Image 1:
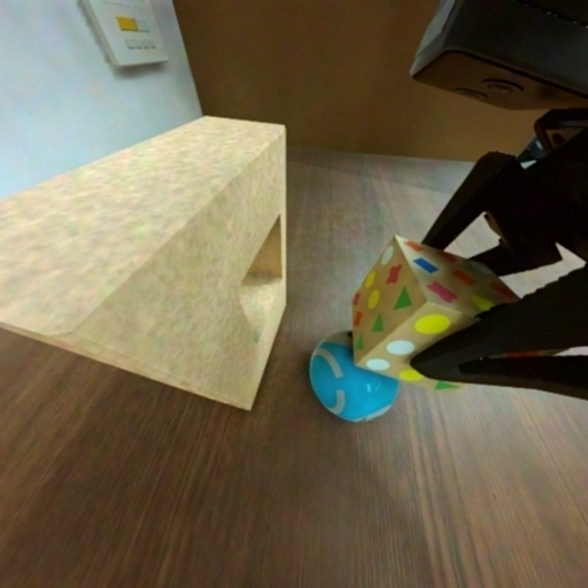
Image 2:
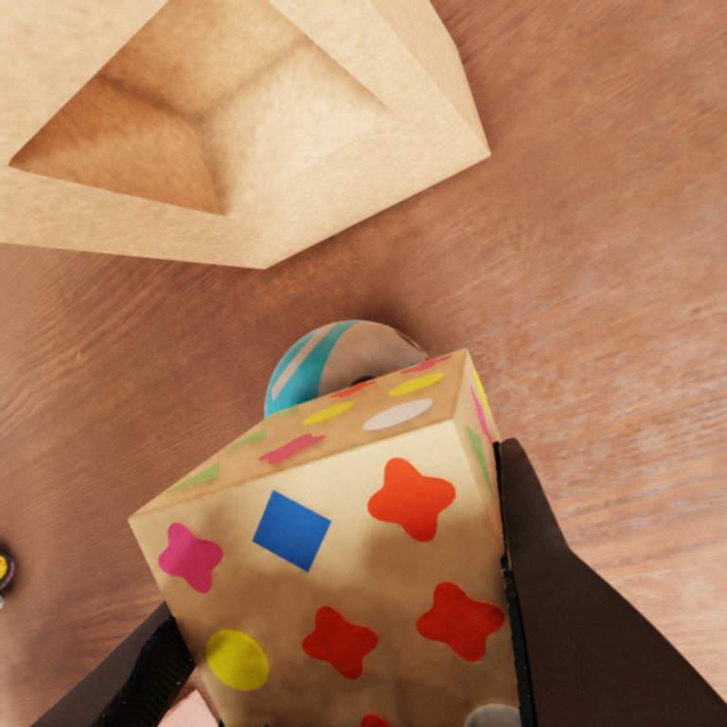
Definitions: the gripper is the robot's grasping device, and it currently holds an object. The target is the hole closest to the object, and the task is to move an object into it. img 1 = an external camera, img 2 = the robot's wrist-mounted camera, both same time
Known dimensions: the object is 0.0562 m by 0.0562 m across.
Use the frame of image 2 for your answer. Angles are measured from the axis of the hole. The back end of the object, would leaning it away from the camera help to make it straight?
No
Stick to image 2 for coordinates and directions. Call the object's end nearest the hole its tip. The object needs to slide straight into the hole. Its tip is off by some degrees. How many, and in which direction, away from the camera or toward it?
7 degrees, toward the camera.
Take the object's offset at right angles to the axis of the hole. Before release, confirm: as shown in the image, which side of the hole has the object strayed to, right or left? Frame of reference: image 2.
Right
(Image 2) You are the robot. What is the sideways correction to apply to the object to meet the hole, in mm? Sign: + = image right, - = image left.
-4.2 mm
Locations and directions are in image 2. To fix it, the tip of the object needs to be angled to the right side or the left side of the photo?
It needs to be angled to the right side.
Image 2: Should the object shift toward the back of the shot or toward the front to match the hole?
Toward the back
